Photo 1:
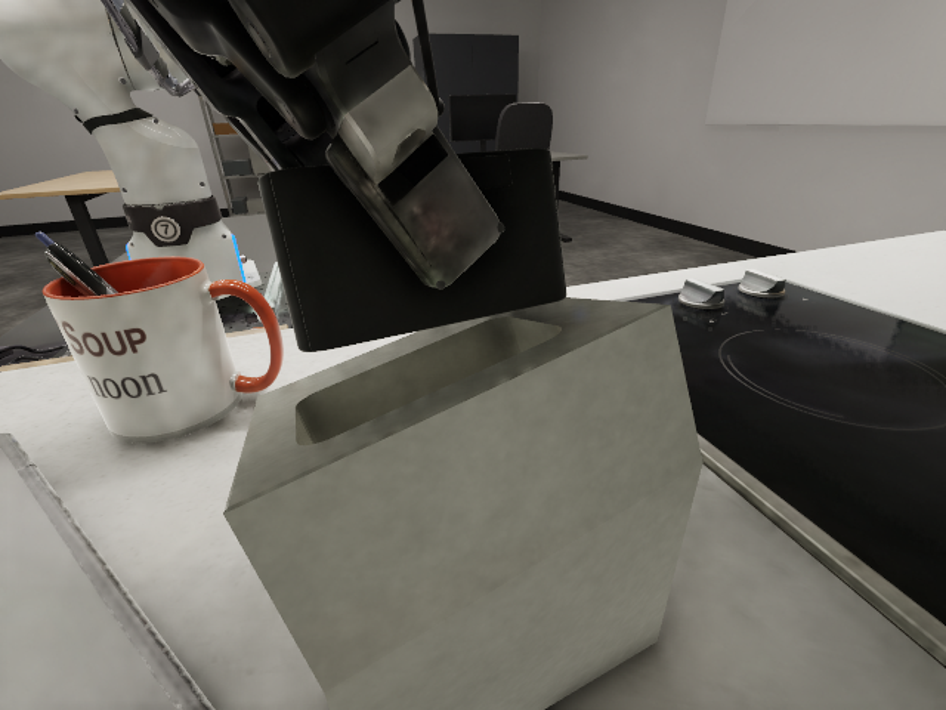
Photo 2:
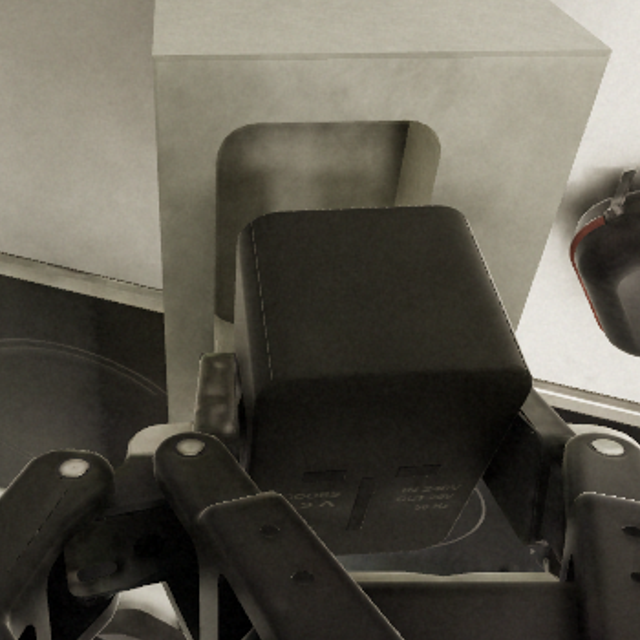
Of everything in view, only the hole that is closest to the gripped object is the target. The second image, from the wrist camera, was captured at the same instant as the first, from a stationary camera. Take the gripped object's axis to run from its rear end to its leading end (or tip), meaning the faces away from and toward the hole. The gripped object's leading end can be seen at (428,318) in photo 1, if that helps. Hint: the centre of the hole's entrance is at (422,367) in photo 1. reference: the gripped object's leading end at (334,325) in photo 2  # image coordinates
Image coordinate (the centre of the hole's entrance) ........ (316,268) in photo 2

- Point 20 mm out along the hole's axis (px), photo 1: (398,304)
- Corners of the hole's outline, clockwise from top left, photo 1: (295,400), (499,314), (574,328), (295,454)
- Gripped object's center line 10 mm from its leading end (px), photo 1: (422,284)
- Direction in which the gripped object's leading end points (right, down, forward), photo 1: [0.16, 0.97, 0.21]
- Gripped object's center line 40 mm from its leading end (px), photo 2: (367,480)
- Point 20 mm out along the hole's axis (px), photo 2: (329,321)
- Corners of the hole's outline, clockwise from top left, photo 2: (216,123), (448,119), (392,378), (213,383)
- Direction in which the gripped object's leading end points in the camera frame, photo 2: [-0.05, -0.75, 0.66]
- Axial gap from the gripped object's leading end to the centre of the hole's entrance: 12.6 mm
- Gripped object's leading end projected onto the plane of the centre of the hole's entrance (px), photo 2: (325,292)
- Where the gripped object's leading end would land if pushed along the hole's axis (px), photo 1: (442,356)
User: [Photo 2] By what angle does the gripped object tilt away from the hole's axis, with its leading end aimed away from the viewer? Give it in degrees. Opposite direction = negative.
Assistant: -10
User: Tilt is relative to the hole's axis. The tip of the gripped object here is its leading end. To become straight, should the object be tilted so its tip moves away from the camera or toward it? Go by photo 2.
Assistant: It should be tilted so its tip moves away from the camera.
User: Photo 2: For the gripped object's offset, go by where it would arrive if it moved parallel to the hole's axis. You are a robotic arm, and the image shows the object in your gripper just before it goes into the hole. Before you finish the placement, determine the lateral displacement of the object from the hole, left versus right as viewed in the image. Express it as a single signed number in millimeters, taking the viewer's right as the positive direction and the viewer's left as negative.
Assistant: +0.8 mm
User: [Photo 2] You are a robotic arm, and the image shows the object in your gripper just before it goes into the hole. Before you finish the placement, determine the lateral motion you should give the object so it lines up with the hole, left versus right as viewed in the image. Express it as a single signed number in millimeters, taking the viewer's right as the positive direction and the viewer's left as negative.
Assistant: -0.8 mm
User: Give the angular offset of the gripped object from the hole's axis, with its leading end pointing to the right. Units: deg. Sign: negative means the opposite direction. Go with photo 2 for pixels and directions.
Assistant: 2
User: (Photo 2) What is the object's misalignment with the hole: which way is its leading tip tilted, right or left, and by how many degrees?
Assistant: Right, 2 degrees
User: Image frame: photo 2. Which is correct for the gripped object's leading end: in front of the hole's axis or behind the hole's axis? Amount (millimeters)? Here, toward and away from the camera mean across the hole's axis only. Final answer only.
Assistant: Behind, 8.1 mm
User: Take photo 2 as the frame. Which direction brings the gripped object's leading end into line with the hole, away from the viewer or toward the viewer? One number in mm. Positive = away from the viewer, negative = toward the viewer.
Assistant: -8.1
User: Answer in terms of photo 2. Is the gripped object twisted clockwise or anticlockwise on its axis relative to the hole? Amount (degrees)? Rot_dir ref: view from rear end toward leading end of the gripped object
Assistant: Anticlockwise, 1°
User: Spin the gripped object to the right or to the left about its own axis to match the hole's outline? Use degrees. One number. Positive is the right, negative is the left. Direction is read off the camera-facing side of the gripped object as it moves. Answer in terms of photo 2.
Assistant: 1
